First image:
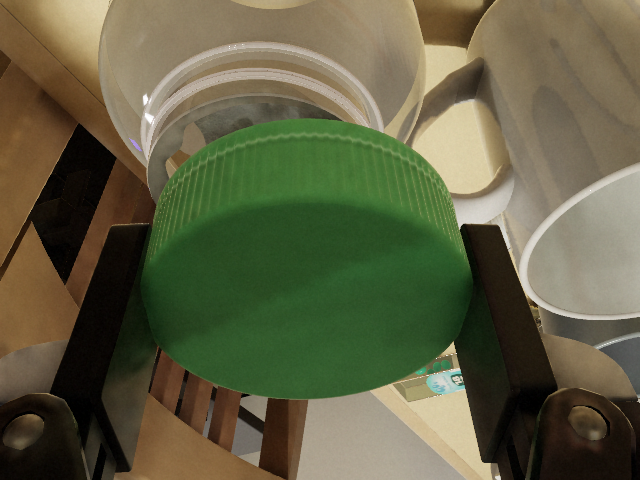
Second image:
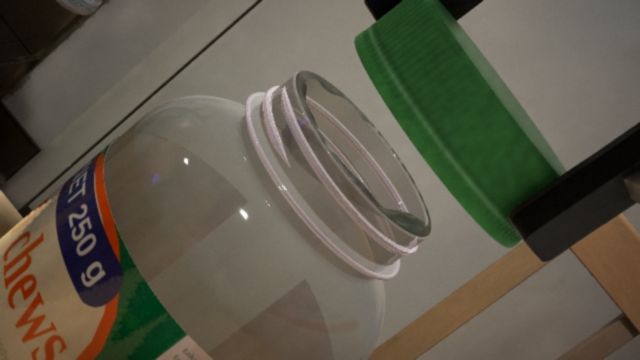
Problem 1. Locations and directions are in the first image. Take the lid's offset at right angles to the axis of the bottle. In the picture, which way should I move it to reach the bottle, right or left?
left
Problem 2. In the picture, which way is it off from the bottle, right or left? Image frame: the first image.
right
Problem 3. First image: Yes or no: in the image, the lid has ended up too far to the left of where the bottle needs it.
No
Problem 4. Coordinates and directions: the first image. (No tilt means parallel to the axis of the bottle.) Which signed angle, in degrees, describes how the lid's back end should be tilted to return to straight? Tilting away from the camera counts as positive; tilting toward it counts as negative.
+5°
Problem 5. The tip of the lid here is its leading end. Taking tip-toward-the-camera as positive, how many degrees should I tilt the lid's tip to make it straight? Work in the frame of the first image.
5 degrees
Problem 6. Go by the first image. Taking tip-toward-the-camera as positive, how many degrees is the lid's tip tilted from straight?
-5 degrees
